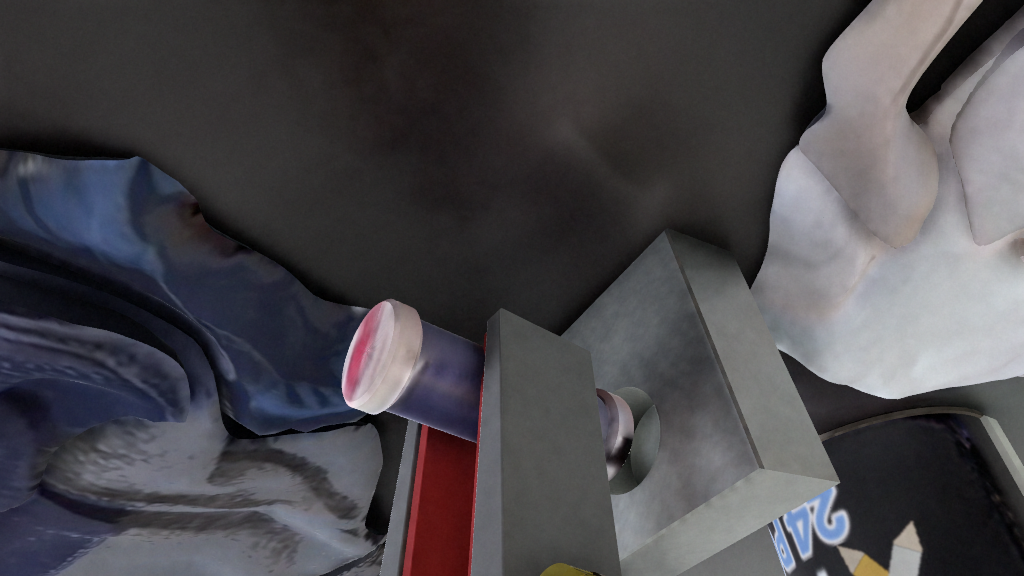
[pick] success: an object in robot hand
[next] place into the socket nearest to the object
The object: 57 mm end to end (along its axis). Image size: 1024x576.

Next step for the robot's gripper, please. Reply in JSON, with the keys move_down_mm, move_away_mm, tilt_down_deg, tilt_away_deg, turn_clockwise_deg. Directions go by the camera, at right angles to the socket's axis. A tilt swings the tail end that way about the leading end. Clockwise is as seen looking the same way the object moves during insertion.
{"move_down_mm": -1.1, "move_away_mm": 8.3, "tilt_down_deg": 5, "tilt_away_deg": 2, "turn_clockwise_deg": 0}

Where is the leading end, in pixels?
(600, 441)

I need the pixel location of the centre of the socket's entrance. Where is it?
(620, 440)

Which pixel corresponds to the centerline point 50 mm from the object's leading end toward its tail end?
(401, 383)

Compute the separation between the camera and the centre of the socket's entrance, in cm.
18.1 cm

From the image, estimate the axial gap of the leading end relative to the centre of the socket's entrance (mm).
12.6 mm

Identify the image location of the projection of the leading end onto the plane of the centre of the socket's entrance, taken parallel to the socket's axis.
(643, 449)
